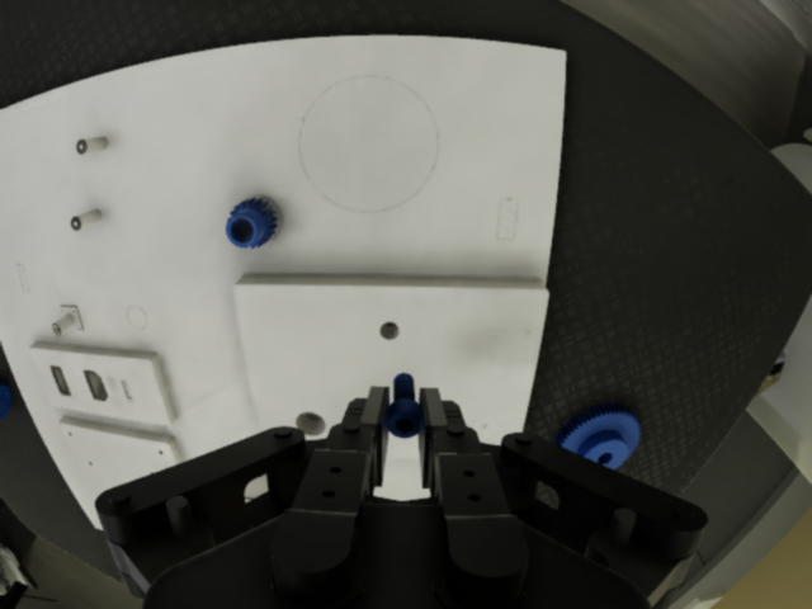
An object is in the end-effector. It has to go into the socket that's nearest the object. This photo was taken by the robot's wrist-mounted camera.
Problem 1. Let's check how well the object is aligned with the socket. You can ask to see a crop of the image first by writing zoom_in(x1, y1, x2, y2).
zoom_in(330, 310, 500, 480)
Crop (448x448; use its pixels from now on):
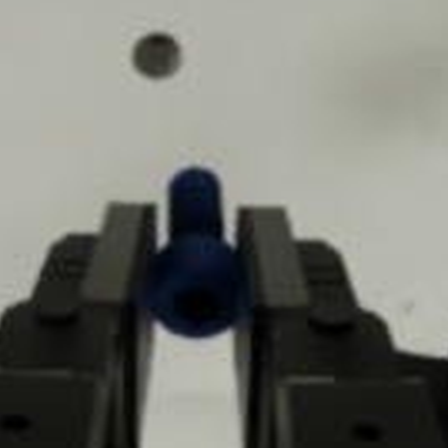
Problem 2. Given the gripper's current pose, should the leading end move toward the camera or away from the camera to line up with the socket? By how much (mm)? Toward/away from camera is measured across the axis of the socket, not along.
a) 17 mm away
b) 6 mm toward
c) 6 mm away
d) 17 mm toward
b
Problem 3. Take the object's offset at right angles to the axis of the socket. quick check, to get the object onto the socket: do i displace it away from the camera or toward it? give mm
toward the camera, 6 mm
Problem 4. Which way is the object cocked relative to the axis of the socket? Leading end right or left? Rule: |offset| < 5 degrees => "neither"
neither
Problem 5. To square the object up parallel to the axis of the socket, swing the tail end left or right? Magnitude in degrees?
left, 1 degree
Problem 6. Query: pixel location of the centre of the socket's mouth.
(157, 57)
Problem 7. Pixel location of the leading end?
(194, 187)
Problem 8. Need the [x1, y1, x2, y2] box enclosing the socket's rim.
[132, 34, 182, 79]
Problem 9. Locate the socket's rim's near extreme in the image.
(157, 34)
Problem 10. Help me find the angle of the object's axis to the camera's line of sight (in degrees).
34 degrees
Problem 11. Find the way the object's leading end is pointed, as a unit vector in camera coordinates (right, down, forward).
[-0.02, -0.40, 0.91]
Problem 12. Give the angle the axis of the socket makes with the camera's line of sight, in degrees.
27 degrees
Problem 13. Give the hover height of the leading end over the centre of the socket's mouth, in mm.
32 mm
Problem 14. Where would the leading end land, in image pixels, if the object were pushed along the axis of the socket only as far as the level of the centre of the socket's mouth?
(194, 88)
